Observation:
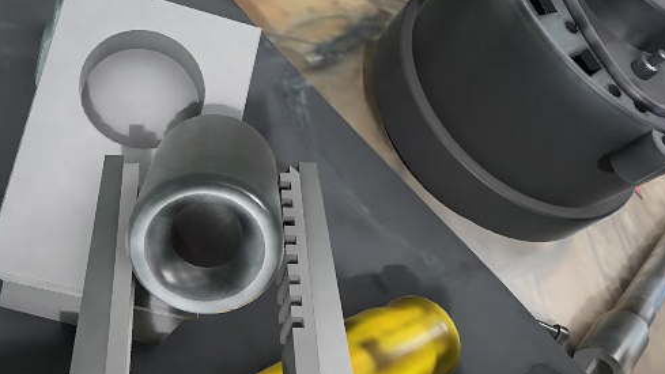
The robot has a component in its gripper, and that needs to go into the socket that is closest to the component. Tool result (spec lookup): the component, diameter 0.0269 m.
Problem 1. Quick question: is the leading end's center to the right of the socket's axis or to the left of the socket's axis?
right
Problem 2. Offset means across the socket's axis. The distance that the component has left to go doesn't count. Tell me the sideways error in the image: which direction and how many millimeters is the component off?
Right, 21.1 mm
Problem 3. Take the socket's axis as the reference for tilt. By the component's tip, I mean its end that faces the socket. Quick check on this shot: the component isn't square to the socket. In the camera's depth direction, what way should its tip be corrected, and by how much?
Toward the camera, 36°
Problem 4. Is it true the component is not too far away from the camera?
Yes
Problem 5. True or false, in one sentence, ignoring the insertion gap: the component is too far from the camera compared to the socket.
False, it is not too far from the camera.
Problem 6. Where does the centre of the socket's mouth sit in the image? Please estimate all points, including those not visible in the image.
[143, 88]
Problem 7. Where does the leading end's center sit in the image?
[214, 174]
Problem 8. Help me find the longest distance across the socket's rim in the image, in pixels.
127 px
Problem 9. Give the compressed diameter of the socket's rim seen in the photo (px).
118 px
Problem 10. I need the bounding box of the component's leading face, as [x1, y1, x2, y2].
[152, 114, 276, 230]
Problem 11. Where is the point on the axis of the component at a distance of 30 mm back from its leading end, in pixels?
[206, 236]
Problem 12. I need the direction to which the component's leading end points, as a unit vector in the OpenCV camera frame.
[0.00, -0.40, 0.92]
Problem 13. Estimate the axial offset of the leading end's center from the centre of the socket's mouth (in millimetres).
9.7 mm
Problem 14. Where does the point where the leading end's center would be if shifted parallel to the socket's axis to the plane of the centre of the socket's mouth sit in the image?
[208, 183]
